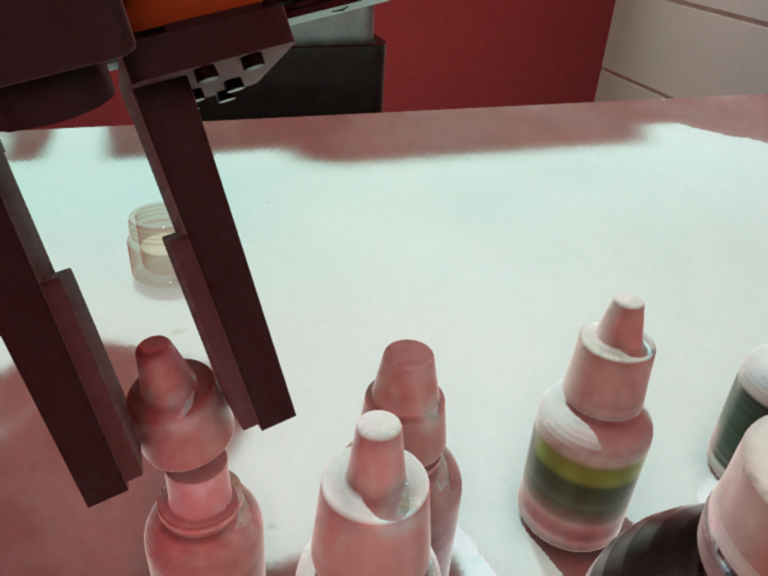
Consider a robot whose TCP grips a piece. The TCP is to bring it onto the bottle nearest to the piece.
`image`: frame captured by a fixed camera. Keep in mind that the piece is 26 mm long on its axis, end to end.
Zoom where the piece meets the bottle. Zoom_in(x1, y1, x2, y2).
zoom_in(60, 250, 330, 520)
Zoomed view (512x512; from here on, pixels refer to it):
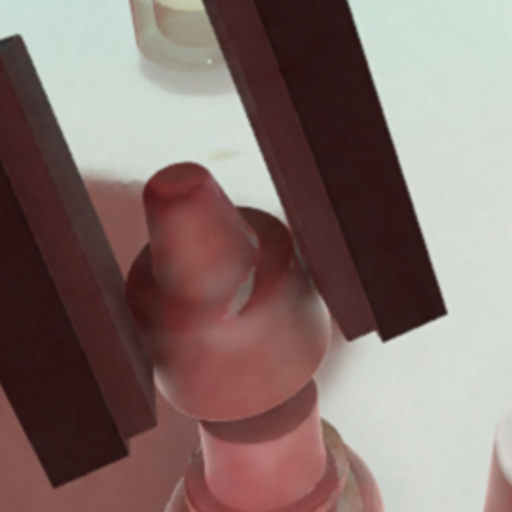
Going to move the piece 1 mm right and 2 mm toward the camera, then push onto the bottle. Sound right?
Not yet. Tilt the piece's rear end 10 degrees right and 5 degrees away from the camera, pivoting on its bottom. Then make that move, and guide it straight on.
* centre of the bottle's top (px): x=257, y=399
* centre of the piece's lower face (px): x=245, y=349
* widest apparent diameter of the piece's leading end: 185 px
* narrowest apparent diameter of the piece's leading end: 128 px
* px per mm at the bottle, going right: 9.6
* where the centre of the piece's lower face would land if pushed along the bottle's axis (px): x=250, y=386
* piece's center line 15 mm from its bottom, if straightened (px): x=231, y=242
